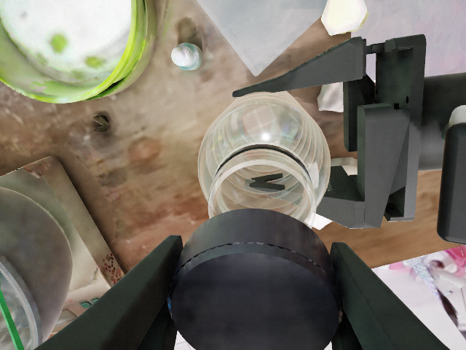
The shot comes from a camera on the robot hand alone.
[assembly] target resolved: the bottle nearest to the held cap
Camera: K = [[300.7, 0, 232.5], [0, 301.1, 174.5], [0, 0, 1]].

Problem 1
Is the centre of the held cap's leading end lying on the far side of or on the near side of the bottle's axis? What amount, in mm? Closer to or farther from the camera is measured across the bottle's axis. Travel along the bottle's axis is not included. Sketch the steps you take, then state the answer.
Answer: Leading end at (254, 272), bottle at (261, 211)
Gap along the axis ≈ 27.8 mm
Pushed straight on, it lands at (257, 220)
Its miss has a component of 9.7 px to the far side
Scale that way ≈ 2.62 px/mm
Offset = 9.7 / 2.62 = 3.7 mm
=> 3.7 mm to the far side
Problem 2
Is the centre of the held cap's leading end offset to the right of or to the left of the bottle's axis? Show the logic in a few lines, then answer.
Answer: Leading end at (254, 272), bottle at (261, 211)
Gap along the axis ≈ 27.8 mm
Pushed straight on, it lands at (257, 220)
Its miss has a component of 3.3 px left
Scale that way ≈ 2.93 px/mm
Offset = 3.3 / 2.93 = 1.1 mm
=> Left
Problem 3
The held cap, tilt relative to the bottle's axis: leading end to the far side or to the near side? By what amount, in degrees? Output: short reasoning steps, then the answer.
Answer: If it were straight, the held cap would be seen about 37° from end-on
It's seen about 43° from end-on
Its rear end leans 43 - 37 = 6° to the far side, so its leading end points to the near side
=> 6 degrees to the near side
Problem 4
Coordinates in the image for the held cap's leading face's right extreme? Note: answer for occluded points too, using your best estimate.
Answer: (331, 277)
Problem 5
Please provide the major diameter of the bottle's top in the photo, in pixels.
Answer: 108
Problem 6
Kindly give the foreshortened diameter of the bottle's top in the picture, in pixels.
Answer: 97
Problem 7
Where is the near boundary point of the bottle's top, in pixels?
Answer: (263, 159)
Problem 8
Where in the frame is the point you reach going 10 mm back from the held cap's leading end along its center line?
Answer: (253, 303)
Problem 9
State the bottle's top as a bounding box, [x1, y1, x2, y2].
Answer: [208, 159, 316, 257]
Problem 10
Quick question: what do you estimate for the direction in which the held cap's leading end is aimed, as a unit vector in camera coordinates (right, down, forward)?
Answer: [0.10, -0.43, 0.90]
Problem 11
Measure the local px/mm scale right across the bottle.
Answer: 3.0
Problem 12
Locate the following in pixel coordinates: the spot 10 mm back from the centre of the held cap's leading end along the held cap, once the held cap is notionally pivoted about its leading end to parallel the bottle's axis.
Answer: (253, 300)
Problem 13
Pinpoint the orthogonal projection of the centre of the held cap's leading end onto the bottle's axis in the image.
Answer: (259, 260)
